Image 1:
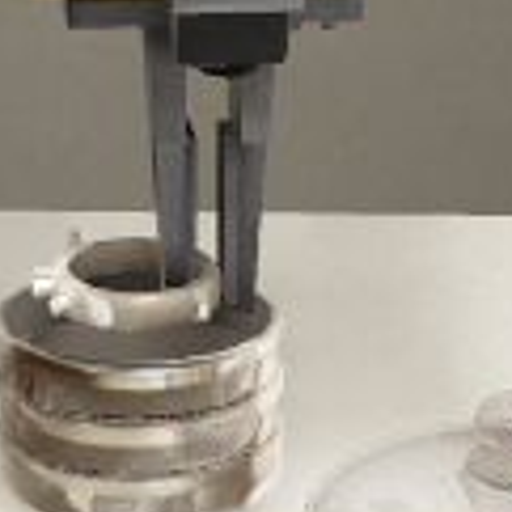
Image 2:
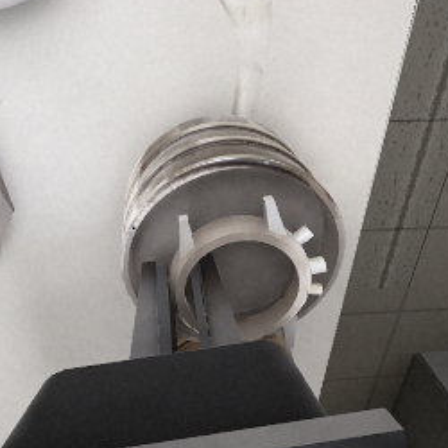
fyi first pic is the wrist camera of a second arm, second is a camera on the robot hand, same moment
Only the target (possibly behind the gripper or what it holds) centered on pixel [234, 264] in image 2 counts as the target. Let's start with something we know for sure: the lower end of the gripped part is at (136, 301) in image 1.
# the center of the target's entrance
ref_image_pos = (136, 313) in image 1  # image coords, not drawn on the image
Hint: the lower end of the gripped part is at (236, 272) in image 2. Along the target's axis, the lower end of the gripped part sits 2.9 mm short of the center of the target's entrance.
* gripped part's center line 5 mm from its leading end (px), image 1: (136, 281)
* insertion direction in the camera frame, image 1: [0.01, 0.96, 0.29]
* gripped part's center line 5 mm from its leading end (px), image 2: (239, 282)
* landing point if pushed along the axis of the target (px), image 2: (234, 266)
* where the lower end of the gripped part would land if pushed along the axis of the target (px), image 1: (136, 312)
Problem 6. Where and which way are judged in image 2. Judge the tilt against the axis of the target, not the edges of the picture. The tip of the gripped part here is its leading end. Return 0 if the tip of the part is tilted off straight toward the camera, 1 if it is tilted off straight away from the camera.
1
